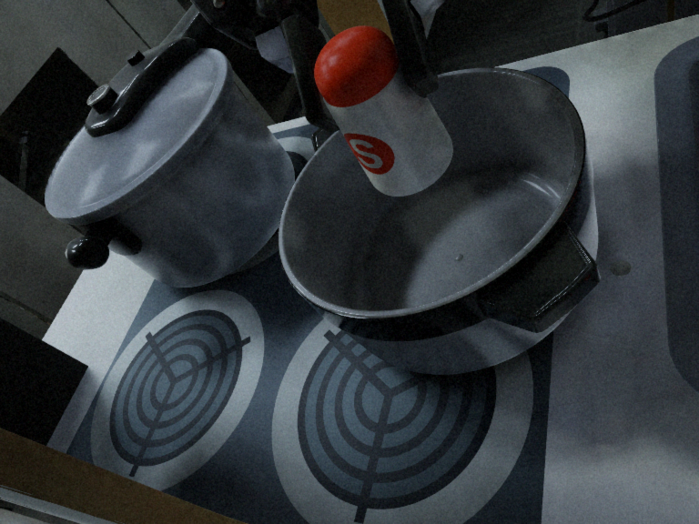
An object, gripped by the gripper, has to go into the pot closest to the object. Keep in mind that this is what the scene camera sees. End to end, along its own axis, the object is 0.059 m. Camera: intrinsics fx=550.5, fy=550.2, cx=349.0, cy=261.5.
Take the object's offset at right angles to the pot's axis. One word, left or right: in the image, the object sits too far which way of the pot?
right
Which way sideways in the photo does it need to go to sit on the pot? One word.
left
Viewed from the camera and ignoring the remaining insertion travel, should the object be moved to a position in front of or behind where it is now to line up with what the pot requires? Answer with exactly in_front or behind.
in_front
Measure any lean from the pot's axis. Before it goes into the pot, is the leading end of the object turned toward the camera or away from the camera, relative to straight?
away
